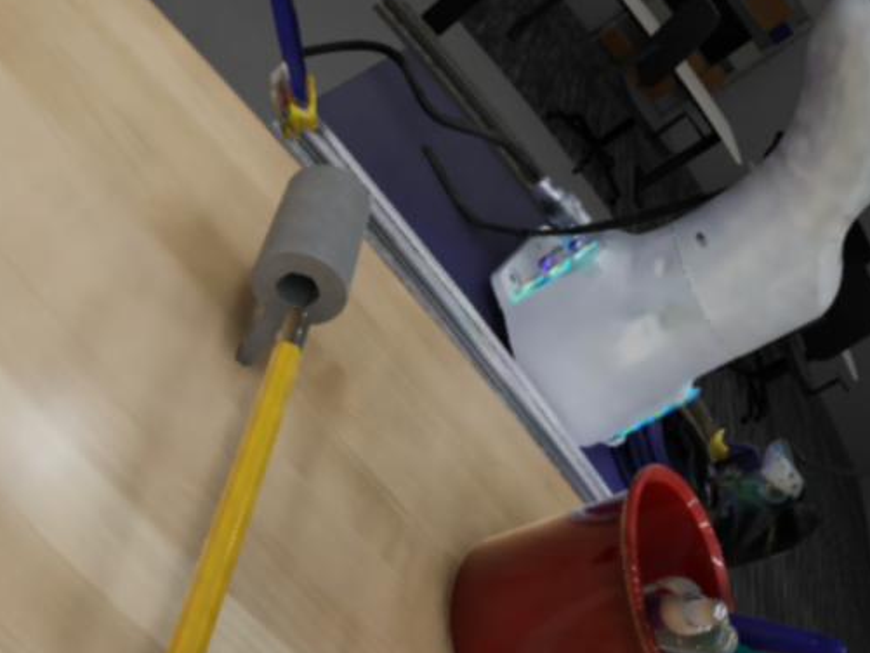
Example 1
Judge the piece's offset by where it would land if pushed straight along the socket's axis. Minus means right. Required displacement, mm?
2.8 mm
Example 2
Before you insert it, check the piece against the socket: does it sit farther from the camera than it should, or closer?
Closer
